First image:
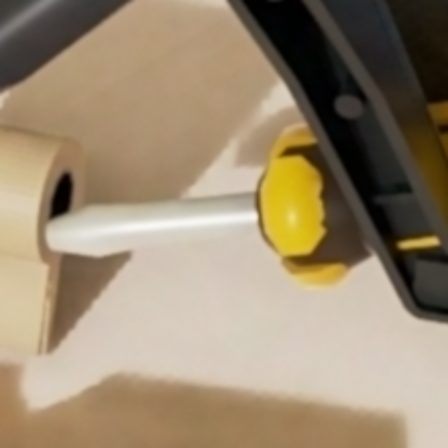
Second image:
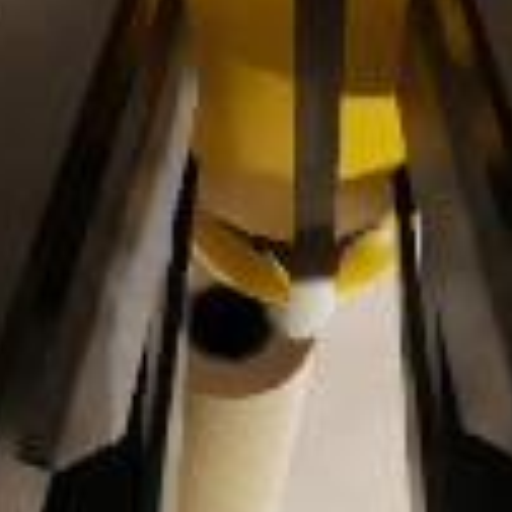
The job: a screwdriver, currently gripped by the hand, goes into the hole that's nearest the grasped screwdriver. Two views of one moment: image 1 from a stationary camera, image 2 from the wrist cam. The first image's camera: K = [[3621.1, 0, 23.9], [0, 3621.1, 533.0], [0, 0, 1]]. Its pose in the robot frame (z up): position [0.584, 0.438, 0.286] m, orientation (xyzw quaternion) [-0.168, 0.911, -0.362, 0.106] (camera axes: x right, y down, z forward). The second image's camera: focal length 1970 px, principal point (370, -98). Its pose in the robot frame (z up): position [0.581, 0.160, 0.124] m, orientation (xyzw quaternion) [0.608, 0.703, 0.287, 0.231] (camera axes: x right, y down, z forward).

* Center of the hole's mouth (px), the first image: (61, 201)
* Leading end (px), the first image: (52, 235)
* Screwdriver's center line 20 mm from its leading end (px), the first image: (227, 214)
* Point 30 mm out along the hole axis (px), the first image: (328, 259)
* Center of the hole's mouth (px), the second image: (227, 321)
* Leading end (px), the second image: (299, 319)
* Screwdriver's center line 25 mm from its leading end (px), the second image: (300, 200)
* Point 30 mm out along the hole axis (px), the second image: (273, 62)
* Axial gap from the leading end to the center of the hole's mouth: 1.2 mm
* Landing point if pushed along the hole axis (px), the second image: (297, 328)
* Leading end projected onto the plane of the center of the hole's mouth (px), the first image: (41, 232)
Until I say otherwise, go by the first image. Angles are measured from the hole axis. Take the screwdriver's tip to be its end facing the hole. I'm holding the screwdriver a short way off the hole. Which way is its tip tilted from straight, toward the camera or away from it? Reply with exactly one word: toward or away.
away
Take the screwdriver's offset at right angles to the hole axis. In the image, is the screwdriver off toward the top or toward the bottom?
Bottom
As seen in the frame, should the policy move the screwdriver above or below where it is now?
Above
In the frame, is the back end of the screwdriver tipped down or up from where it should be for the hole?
up
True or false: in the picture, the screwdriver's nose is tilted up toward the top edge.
False
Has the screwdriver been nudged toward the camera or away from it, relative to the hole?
Toward it
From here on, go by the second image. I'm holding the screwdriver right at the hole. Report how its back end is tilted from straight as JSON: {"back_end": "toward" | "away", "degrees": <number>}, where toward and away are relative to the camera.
{"back_end": "toward", "degrees": 18}
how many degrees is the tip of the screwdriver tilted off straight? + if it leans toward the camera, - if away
-18°
